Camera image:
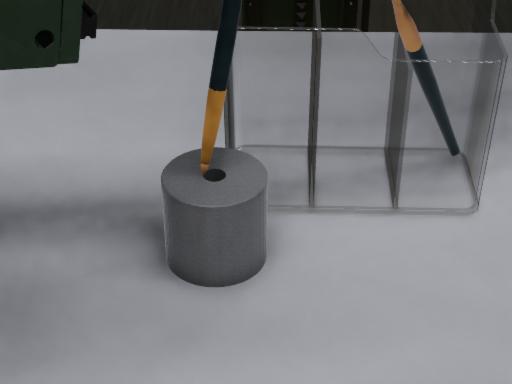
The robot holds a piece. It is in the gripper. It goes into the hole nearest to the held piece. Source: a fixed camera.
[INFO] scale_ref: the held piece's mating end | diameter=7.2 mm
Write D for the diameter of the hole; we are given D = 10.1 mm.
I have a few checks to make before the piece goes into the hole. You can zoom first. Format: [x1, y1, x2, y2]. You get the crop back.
[170, 110, 270, 210]
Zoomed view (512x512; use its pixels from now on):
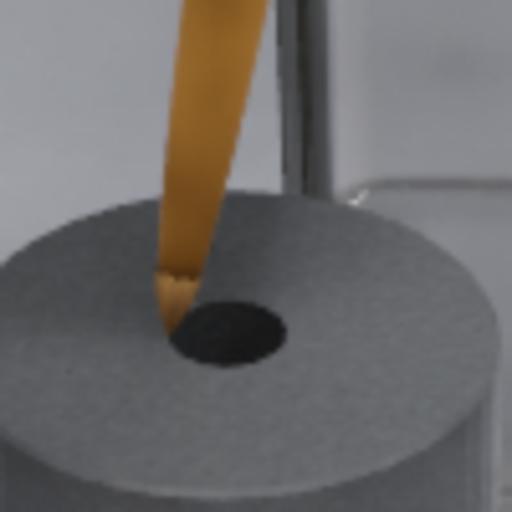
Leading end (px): (168, 335)
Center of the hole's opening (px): (227, 333)
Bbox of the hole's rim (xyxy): [168, 301, 286, 366]
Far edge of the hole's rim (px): (226, 301)
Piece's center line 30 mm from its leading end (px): (222, 19)
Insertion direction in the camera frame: [0.00, 0.82, 0.57]
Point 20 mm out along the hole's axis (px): (222, 133)
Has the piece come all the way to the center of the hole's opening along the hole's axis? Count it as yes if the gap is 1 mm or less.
Yes
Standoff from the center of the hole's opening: 0.3 mm
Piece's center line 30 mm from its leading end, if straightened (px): (157, 30)
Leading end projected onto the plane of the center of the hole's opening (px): (168, 338)
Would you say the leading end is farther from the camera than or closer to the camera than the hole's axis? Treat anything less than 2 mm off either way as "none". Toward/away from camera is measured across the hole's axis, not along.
none
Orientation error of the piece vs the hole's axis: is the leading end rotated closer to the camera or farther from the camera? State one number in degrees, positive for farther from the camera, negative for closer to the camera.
-5
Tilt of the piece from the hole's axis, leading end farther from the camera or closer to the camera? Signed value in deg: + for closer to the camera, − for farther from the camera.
5
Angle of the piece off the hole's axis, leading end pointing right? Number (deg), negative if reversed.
-10
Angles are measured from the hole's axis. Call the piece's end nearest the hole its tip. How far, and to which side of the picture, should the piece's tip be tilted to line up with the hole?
10° to the right
